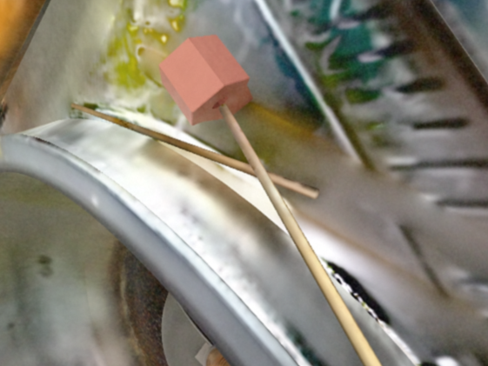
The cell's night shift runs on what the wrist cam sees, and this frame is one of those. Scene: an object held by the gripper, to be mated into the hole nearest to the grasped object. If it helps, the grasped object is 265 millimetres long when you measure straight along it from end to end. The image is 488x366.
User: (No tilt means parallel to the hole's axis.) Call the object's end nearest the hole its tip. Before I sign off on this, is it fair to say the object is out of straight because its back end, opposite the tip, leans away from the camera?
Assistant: No
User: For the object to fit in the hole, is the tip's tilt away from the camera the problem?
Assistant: Yes
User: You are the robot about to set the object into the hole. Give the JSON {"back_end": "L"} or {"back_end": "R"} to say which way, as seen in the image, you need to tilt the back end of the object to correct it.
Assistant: {"back_end": "R"}
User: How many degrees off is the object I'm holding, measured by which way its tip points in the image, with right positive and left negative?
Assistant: 6°
